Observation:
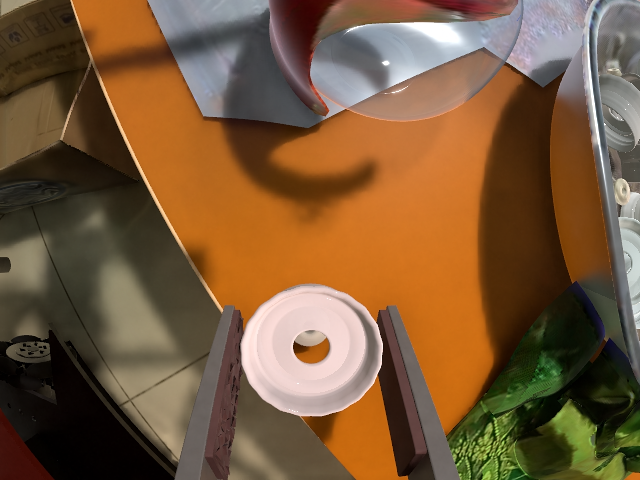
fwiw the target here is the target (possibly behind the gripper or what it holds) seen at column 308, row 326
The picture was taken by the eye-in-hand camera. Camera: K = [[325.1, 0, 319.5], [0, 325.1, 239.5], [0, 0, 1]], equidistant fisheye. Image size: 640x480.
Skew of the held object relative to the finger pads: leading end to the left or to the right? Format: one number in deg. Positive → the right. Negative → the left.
0
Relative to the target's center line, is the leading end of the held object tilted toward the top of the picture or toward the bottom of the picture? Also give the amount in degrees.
3° up
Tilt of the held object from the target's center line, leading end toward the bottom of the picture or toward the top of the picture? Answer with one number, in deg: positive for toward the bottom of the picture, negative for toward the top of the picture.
-3
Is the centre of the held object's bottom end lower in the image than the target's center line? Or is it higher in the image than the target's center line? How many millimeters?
3 mm lower
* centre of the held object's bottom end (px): (310, 335)
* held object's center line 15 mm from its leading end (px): (311, 348)
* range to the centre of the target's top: 13.0 cm
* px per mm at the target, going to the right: 2.5
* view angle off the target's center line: 14°
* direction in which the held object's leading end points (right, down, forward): [-0.05, -0.02, 1.00]
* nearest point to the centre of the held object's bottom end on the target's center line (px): (308, 327)
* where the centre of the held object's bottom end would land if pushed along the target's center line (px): (310, 334)
